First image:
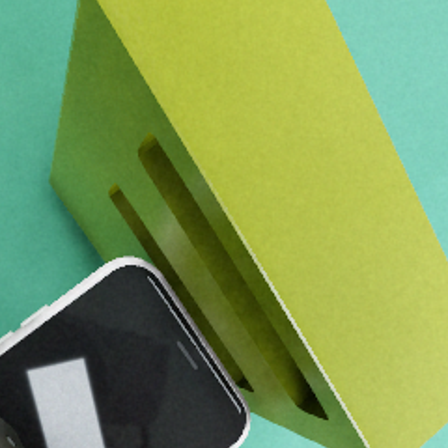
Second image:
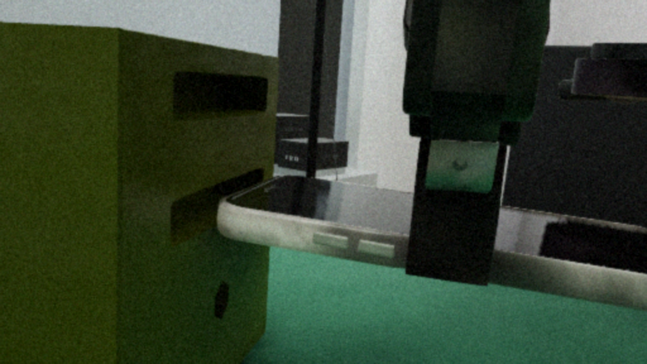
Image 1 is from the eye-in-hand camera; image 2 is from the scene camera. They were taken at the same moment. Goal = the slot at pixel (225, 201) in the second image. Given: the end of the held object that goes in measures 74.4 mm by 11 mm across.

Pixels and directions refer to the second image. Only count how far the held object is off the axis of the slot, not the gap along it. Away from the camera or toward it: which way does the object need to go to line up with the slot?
toward
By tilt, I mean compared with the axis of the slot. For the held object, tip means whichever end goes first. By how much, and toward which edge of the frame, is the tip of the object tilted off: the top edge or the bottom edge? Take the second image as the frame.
3.0° toward the top edge
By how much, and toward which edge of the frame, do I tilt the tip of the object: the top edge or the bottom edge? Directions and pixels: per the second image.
3.0° toward the bottom edge
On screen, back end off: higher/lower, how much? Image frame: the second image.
Lower, 3.0°
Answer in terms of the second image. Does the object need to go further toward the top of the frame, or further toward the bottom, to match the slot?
Further toward the bottom
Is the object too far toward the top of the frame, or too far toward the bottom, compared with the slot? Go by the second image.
Too far toward the top
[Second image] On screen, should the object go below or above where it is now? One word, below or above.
below
